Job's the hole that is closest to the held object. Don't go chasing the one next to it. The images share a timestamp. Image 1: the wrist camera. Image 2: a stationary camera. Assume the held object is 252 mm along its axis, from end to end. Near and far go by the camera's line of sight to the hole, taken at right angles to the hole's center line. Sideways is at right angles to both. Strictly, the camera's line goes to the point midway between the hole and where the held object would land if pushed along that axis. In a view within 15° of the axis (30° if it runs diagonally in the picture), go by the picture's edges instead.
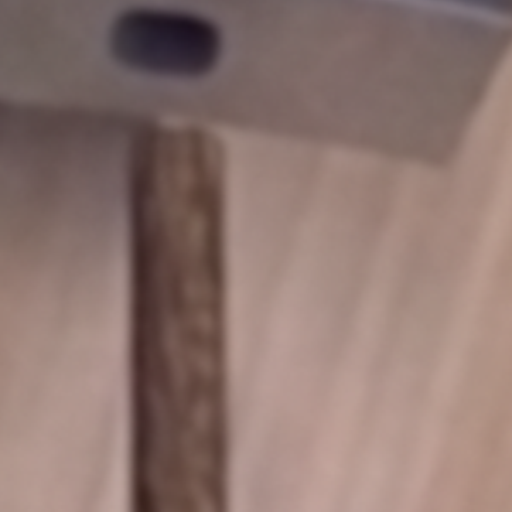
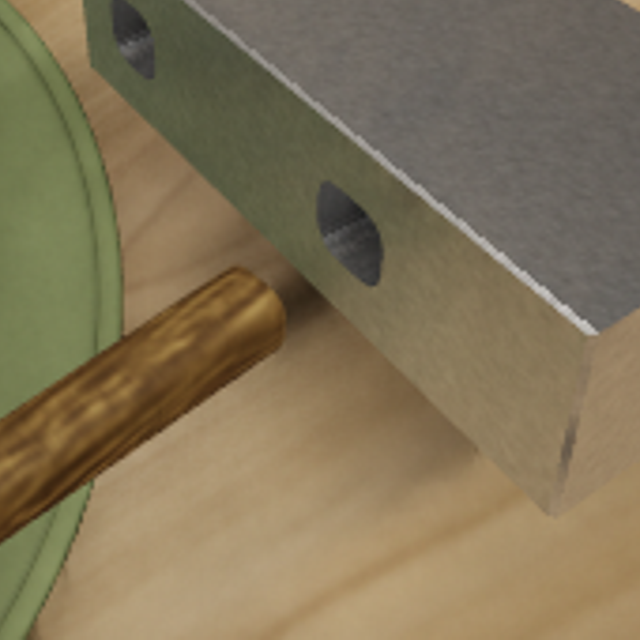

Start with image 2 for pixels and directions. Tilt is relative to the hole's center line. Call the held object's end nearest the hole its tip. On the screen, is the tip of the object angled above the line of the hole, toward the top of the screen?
Yes
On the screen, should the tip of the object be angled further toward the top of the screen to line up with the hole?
No
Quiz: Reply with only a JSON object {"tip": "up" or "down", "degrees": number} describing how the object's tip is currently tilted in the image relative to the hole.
{"tip": "up", "degrees": 5}
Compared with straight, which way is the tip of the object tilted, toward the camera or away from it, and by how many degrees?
Away from the camera, 5°
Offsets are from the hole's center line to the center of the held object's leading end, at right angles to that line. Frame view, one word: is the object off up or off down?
down
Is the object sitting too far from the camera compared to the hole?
No
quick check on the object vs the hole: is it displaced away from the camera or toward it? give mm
toward the camera, 1.6 mm
